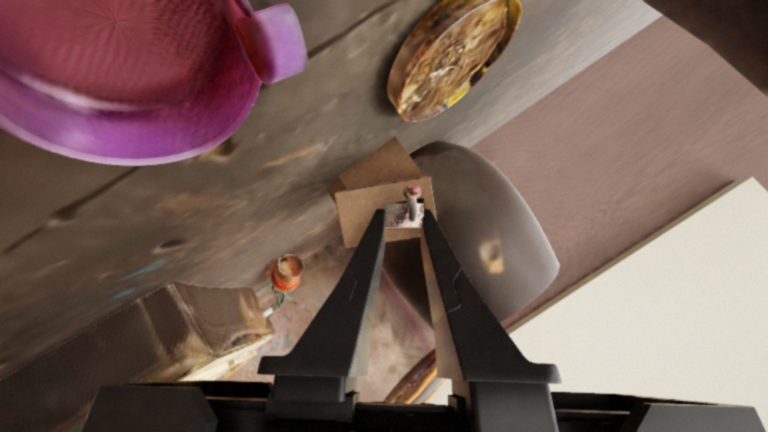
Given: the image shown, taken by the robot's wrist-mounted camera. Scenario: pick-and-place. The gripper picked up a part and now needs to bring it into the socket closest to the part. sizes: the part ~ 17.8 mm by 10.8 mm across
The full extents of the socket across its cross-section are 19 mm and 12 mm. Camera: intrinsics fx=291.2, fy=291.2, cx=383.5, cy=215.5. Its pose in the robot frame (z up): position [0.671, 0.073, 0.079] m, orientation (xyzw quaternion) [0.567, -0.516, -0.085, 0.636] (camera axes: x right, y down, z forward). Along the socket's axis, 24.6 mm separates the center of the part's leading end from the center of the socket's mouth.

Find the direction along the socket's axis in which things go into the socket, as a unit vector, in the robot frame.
[-0.65, -0.72, -0.26]
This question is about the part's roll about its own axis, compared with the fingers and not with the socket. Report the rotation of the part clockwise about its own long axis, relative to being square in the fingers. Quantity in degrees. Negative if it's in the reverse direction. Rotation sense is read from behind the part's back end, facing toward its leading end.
0
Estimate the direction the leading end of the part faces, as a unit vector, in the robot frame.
[-0.78, -0.61, -0.11]
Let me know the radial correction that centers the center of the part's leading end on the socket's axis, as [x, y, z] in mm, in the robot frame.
[1.5, -2.1, 2.1]
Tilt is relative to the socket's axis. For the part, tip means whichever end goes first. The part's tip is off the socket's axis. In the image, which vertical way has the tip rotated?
Down
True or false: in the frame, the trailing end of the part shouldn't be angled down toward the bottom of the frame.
False
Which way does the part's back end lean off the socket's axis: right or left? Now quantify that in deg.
3° right
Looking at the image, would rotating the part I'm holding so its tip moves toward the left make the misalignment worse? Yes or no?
Yes
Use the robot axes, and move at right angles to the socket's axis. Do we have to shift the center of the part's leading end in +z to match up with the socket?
yes
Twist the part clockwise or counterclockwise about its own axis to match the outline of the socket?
counterclockwise
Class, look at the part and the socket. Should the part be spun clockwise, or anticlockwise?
anticlockwise
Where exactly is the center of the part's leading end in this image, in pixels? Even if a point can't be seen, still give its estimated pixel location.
(403, 216)
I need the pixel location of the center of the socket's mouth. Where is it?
(408, 210)
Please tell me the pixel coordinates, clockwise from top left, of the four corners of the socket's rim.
(390, 203), (423, 197), (426, 218), (394, 223)
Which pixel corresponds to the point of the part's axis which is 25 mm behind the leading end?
(406, 212)
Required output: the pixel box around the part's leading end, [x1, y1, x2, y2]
[384, 205, 421, 228]
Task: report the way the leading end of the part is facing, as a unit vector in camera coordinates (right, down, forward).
[0.01, 0.08, 1.00]
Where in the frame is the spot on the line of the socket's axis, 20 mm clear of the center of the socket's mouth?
(409, 215)
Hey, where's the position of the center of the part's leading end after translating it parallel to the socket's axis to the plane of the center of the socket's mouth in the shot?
(403, 210)
